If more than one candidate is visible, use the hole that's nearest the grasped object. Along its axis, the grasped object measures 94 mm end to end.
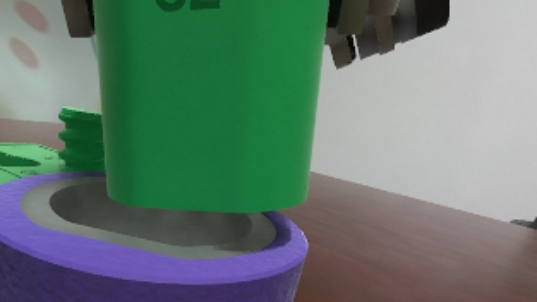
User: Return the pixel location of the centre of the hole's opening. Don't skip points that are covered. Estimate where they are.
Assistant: x=156, y=207
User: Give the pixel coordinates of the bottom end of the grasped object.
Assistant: x=207, y=190
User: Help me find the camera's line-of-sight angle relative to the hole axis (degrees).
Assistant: 73.6°
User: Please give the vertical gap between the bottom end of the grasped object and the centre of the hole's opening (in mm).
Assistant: 6 mm
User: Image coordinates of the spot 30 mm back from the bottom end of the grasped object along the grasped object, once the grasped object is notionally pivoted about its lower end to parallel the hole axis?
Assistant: x=233, y=34
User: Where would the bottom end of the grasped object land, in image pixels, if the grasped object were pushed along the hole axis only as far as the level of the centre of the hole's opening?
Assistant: x=203, y=215
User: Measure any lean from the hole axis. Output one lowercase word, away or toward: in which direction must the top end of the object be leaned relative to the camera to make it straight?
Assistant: toward
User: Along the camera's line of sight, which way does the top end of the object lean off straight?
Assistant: Away from the camera
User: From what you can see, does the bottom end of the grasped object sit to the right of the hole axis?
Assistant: yes
